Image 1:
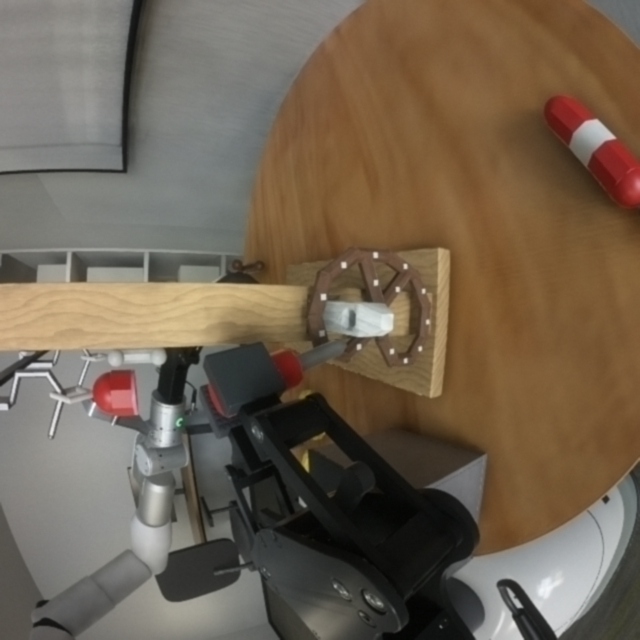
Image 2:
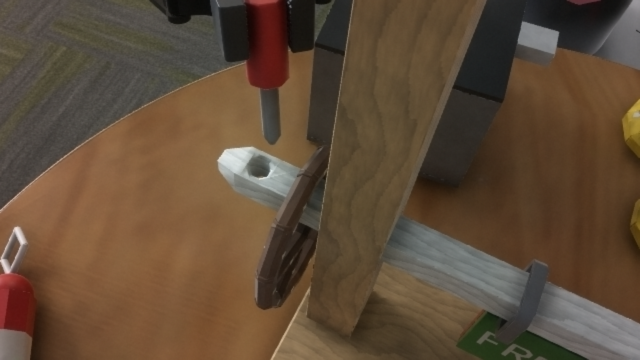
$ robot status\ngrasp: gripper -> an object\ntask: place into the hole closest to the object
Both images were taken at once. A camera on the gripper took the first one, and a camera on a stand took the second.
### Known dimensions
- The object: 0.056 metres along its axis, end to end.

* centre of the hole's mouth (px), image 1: (348, 318)
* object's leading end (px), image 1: (344, 344)
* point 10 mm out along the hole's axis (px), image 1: (327, 319)
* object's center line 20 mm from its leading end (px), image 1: (306, 360)
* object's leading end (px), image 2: (272, 143)
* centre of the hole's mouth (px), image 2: (260, 167)
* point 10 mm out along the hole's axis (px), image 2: (259, 151)
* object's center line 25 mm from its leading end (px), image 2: (268, 83)
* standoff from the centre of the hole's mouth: 1.8 mm
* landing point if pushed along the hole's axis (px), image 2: (272, 145)
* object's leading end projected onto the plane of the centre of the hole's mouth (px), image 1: (348, 344)
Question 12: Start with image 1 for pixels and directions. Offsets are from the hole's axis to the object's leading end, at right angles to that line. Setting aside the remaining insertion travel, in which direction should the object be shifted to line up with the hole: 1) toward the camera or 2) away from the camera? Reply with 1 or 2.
1
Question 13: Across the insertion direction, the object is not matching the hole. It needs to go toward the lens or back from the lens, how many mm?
Toward the lens, 0.7 mm.
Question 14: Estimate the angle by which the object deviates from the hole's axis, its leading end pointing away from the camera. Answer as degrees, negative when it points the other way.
9
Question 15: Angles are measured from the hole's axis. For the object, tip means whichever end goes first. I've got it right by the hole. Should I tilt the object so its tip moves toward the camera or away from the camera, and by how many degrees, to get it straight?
Tip toward the camera, 9°
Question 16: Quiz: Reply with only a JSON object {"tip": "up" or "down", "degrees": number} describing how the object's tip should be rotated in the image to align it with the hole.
{"tip": "down", "degrees": 14}
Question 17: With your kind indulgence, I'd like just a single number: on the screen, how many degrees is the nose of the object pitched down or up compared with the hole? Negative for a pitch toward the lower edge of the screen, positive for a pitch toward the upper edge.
+14°
